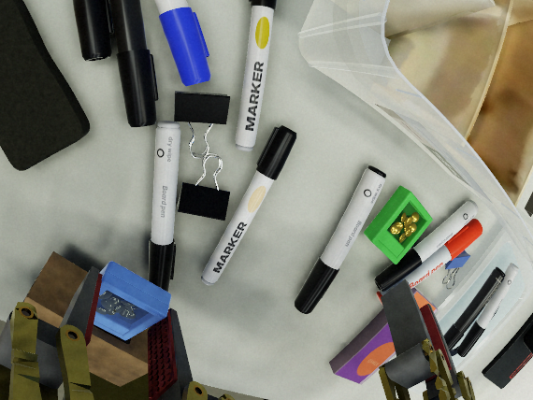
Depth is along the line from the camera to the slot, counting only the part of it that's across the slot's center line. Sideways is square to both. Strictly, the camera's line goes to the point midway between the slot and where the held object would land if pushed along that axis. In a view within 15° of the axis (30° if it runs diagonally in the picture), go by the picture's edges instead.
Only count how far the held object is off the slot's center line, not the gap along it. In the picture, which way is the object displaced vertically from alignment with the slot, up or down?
Up
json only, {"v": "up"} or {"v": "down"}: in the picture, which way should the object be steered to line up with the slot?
{"v": "down"}
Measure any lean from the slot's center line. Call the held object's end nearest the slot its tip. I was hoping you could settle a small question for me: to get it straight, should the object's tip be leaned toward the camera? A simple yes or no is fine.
Yes
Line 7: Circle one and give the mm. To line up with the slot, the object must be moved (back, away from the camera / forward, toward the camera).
Back, away from the camera, 3 mm
